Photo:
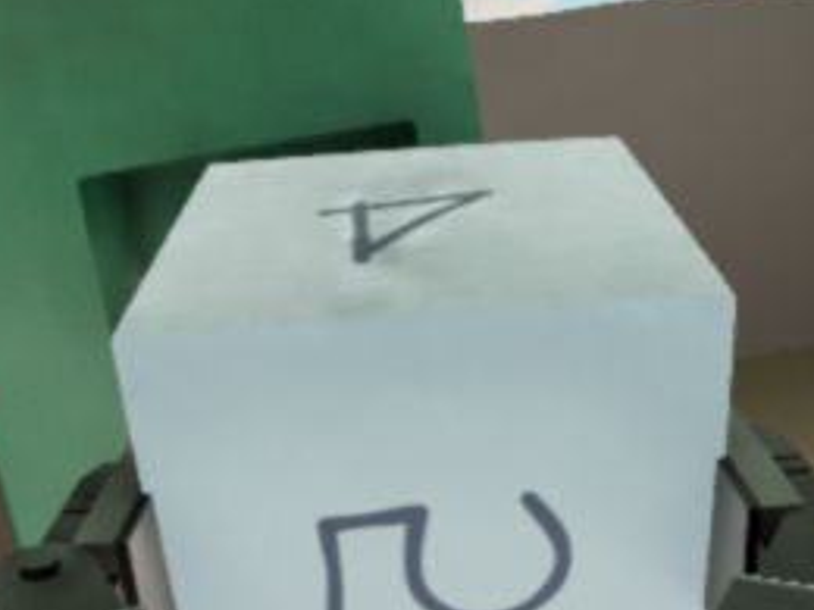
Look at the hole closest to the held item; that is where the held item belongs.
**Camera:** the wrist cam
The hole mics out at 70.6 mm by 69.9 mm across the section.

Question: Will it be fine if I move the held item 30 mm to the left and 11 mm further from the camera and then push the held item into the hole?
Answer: No. Swing the held item's tail end 7° nearer to the camera, pivoting on its leading end. Roll it 5° anticlockwise, as seen from its tail end. Then make that move, and slide it straight in.
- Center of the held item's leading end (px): (426, 334)
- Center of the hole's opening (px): (271, 312)
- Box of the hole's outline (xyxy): [75, 119, 463, 486]
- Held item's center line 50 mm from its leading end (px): (435, 485)
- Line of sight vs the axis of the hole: 17°
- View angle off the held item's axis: 25°
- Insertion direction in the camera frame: [-0.01, -0.29, 0.96]
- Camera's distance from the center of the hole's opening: 23.1 cm
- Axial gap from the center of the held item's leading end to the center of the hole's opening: 33 mm
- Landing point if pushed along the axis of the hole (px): (422, 288)
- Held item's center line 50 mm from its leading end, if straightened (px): (434, 443)
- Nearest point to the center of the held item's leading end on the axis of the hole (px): (252, 362)
